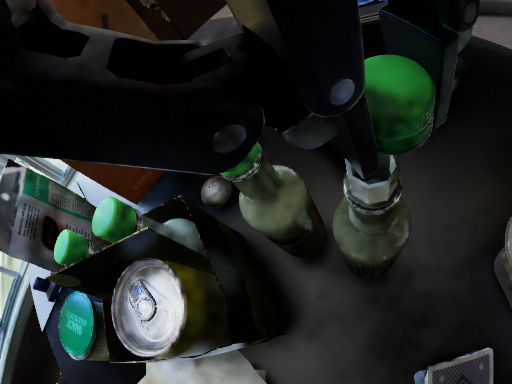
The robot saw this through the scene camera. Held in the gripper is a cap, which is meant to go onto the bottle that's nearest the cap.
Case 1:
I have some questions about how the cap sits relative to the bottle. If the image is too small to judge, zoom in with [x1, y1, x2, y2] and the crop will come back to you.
[300, 30, 490, 220]
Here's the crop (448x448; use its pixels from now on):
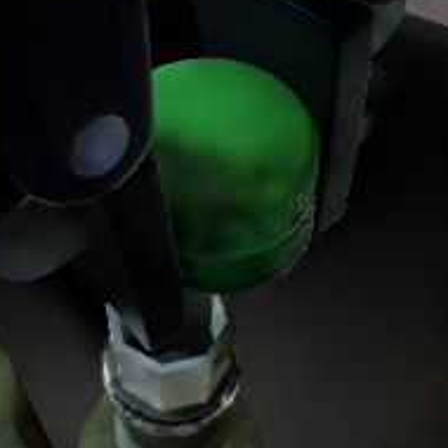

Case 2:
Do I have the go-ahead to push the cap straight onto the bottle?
Not yet. Swing the cap's rear end 4 deg right and 4 deg away from the camera, pivoting on its lower end. Move the cap 7 mm left and 5 mm toward the camera. Then guide it straight on.
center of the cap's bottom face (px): (217, 215)
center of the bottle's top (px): (170, 313)
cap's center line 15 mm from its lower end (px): (210, 137)
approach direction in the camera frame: [0.39, 0.43, 0.81]
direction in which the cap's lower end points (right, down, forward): [0.47, 0.36, 0.81]
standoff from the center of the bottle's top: 17 mm
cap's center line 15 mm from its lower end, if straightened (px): (218, 130)
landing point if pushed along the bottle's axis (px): (213, 287)
